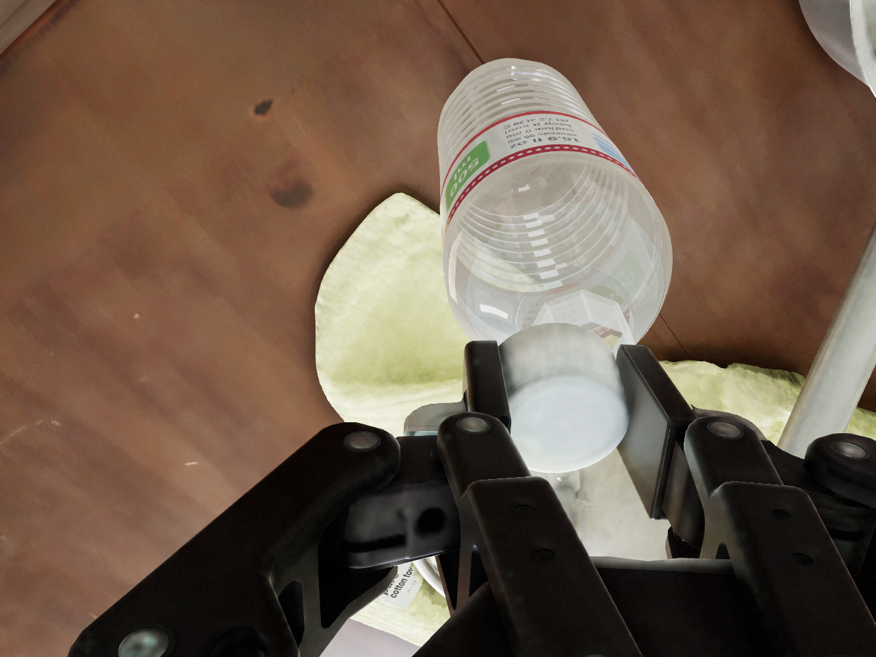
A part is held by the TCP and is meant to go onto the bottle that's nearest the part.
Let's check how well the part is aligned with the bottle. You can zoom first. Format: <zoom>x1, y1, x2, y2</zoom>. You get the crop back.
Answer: <zoom>400, 240, 720, 560</zoom>
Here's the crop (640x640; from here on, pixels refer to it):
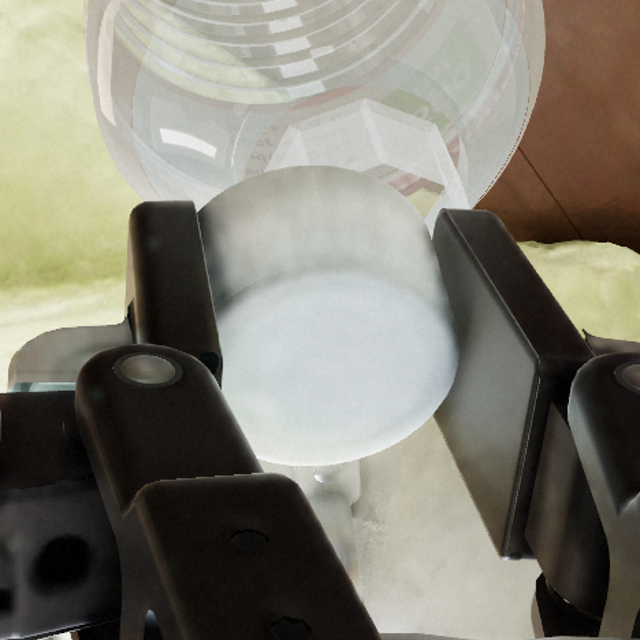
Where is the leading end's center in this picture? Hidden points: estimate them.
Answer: [300, 271]
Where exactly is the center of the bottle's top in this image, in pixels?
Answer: [376, 245]
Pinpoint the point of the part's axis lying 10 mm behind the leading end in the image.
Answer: [312, 330]
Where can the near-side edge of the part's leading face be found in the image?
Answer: [268, 169]
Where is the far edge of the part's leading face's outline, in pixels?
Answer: [329, 365]
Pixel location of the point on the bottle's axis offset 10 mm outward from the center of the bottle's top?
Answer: [392, 295]
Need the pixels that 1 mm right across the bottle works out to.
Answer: 8.8
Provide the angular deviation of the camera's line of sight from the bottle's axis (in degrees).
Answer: 35
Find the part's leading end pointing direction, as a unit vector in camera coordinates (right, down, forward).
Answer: [-0.01, -0.58, 0.81]
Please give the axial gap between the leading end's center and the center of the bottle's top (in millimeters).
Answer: 3.9
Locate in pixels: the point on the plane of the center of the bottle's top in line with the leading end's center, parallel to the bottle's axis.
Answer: [295, 252]
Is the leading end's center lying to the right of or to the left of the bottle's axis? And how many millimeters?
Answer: 9.0 mm left
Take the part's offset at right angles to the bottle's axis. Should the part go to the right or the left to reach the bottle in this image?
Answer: The right
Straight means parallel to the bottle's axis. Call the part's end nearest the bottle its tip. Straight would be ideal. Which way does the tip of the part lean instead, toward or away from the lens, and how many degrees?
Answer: Toward the lens, 5°
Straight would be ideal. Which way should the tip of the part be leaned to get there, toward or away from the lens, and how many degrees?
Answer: Away from the lens, 5°
